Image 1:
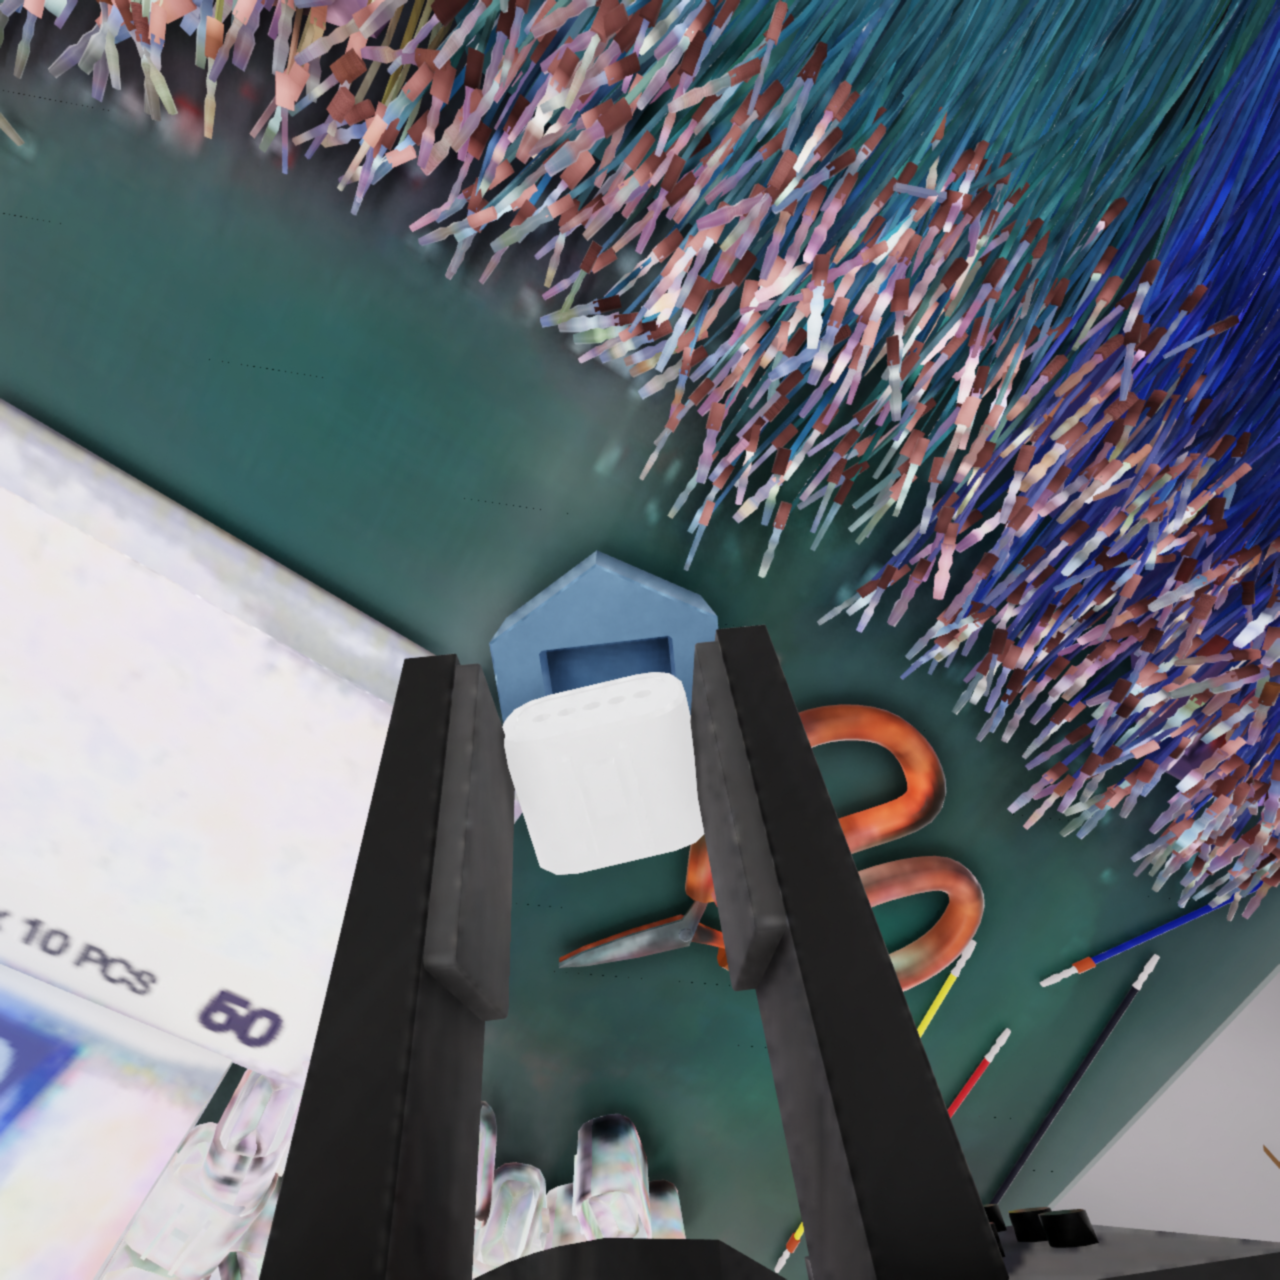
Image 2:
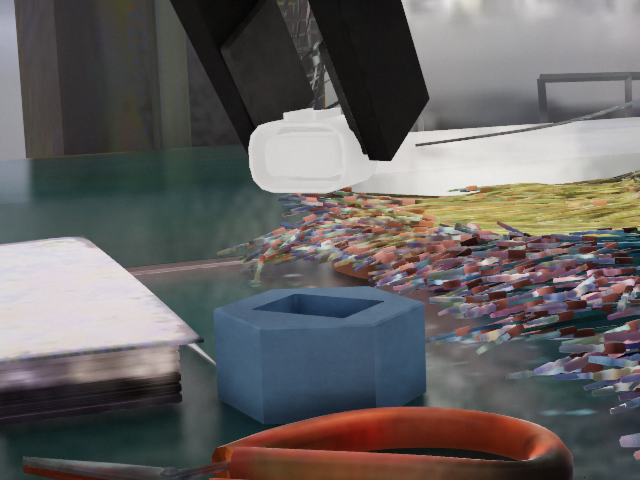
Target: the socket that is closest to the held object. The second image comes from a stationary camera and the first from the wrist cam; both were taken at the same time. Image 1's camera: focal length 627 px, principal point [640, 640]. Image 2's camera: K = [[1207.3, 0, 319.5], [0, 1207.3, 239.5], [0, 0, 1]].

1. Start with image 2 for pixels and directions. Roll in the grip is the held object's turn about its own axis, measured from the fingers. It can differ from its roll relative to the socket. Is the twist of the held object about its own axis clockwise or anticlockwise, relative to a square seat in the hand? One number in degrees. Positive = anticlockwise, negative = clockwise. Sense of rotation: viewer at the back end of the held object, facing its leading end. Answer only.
8

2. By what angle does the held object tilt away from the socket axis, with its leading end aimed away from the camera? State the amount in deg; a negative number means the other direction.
1

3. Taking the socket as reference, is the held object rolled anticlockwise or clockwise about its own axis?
anticlockwise

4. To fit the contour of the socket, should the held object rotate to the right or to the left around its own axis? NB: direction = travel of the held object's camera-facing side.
left

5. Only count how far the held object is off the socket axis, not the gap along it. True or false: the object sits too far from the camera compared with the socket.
True

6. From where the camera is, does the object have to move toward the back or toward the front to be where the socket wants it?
front
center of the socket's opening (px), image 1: [611, 692]
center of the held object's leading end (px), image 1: [607, 742]
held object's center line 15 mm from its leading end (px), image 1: [608, 784]
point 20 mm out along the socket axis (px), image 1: [612, 726]
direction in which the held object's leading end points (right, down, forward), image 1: [-0.06, -0.27, 0.96]
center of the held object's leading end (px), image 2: [316, 187]
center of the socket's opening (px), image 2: [318, 305]
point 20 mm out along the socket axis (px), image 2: [315, 235]
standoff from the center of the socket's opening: 33.0 mm
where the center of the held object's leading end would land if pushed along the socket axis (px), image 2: [320, 303]
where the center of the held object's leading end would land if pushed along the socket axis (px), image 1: [607, 683]

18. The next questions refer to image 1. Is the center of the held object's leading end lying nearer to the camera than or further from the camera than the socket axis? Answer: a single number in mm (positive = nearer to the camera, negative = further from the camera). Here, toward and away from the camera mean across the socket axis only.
2.3

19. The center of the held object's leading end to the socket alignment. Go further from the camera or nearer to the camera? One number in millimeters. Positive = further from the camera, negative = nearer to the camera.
2.3
